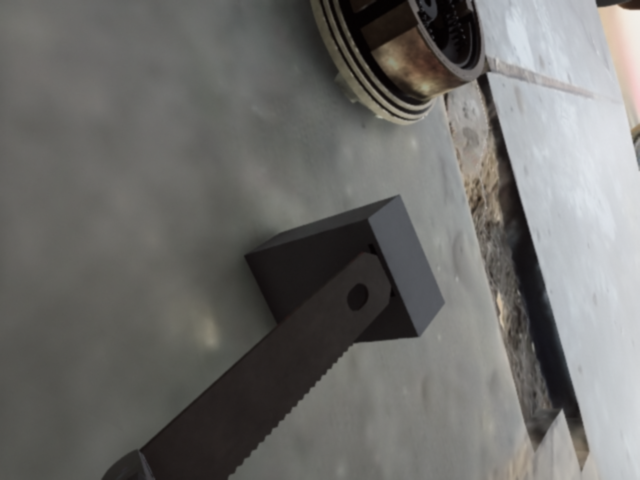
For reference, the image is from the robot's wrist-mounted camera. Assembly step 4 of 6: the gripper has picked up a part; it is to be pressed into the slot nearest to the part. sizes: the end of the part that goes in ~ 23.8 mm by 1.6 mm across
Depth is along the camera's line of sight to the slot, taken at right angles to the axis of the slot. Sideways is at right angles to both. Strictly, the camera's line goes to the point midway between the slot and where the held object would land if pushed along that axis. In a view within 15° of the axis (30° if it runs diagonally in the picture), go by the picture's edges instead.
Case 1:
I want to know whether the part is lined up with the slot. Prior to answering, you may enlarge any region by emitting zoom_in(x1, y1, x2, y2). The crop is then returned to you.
zoom_in(230, 110, 510, 390)
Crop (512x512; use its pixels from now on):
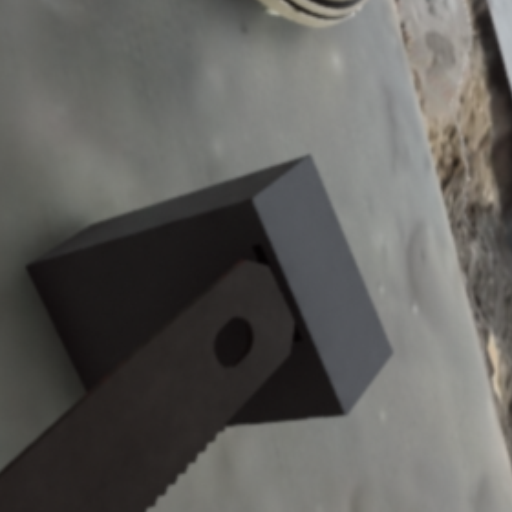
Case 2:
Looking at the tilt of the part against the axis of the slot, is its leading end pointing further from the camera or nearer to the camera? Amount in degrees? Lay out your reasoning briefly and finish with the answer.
Leading end at (279, 294)
50 mm back along its center line: (121, 450)
If it were straight, that would be at (144, 424)
The difference has a component of 40.0 px further from the camera
At about 3.69 px/mm, that's 40.0 / 3.69 = 10.8 mm
Its back end leans asin(10.8 / 50) = 12° that way, so its leading end points nearer to the camera
Answer: Nearer, 12°
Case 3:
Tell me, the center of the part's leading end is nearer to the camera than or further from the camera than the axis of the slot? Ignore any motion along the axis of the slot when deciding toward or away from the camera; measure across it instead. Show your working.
Leading end at (279, 294), slot at (277, 293)
Gap along the axis ≈ 13.8 mm
Pushed straight in, it lands at (307, 267)
Its miss has a component of 40.2 px nearer to the camera
Scale that way ≈ 3.56 px/mm
Offset = 40.2 / 3.56 = 11.3 mm
Answer: Nearer
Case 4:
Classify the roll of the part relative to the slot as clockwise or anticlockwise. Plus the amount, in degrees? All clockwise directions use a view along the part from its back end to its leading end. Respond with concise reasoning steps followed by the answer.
Across its leading end, its midline runs from (263, 260) to (294, 327)
Matched to the slot, that would run from (261, 260) to (296, 327)
So it's rolled about 4° clockwise
Answer: Clockwise, 4°
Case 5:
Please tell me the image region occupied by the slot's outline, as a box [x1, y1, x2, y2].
[251, 243, 302, 342]
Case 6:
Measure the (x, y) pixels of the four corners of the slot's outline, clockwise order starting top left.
(251, 246), (260, 243), (302, 340), (293, 342)
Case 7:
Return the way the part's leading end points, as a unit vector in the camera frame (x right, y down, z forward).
[0.63, -0.51, 0.58]
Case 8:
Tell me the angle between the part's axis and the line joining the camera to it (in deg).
51°
